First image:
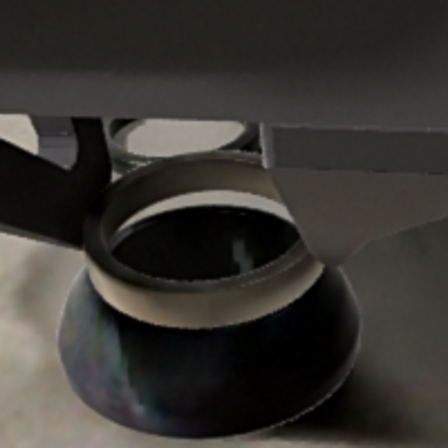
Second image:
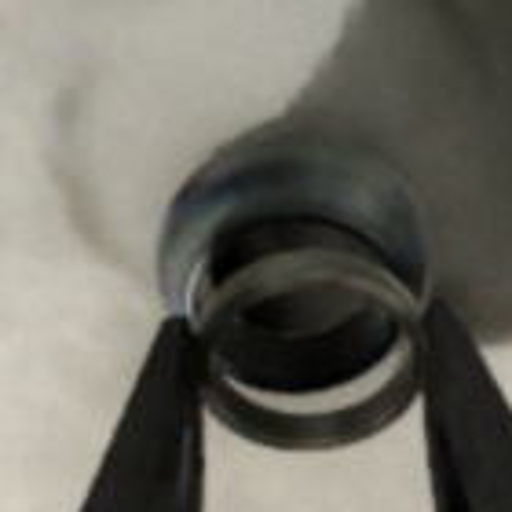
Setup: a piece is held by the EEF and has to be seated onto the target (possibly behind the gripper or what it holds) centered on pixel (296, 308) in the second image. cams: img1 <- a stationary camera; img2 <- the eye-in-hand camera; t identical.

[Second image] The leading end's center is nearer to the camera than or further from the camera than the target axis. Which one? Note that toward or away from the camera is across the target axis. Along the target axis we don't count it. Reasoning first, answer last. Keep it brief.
The second image: leading end at (311, 344), target at (296, 308)
The first image: leading end at (208, 249), target at (202, 261)
Let g be the gap along the axis, d the offset away from the second image's camera, and s the offset to the right in the second image
s ≈ 2.0 mm
In the second image it looks 5.5 mm out along the axis: 0.55 g + 0.83 d - 0.01 s = 5.5
In the first image it looks 1.7 mm out along the axis: 0.84 g - 0.53 d - 0.15 s = 1.7
Solving: g = 4.6 mm, d = 3.6 mm
Answer: Further
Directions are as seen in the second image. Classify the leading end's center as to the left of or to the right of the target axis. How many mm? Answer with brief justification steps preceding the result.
Leading end at (311, 344), target at (296, 308)
Gap along the axis ≈ 4.7 mm
Pushed straight on, it lands at (310, 326)
Its miss has a component of 12.7 px to the right
Scale that way ≈ 6.29 px/mm
Offset = 12.7 / 6.29 = 2.0 mm
Answer: 2.0 mm right
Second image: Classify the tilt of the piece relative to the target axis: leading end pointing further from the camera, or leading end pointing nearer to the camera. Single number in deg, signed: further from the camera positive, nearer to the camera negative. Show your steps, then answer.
If it were straight, the piece would be seen about 37° from end-on
It's seen about 41° from end-on
Its tail end leans 41 - 37 = 4° further from the camera, so its leading end points nearer to the camera
Answer: -4
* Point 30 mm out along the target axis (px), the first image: (184, 71)
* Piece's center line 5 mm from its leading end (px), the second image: (312, 366)
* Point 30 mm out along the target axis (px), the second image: (300, 448)
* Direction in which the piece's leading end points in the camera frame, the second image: [-0.09, -0.52, 0.85]
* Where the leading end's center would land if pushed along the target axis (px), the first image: (210, 275)
